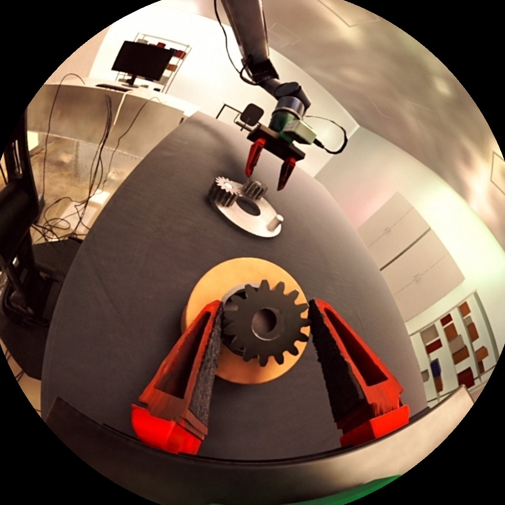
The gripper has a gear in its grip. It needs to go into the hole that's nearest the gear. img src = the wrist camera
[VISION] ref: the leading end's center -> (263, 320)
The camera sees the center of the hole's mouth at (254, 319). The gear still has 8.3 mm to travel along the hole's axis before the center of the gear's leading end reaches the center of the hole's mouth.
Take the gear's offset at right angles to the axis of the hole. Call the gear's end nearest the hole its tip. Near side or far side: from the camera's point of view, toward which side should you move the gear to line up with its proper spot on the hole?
Near side
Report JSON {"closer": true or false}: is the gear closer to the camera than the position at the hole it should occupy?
{"closer": false}
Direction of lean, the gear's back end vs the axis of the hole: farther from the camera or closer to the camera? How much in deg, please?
17.4 deg closer
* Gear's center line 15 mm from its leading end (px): (266, 322)
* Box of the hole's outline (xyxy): [220, 286, 285, 353]
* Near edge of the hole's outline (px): (220, 324)
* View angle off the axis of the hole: 19.0 deg
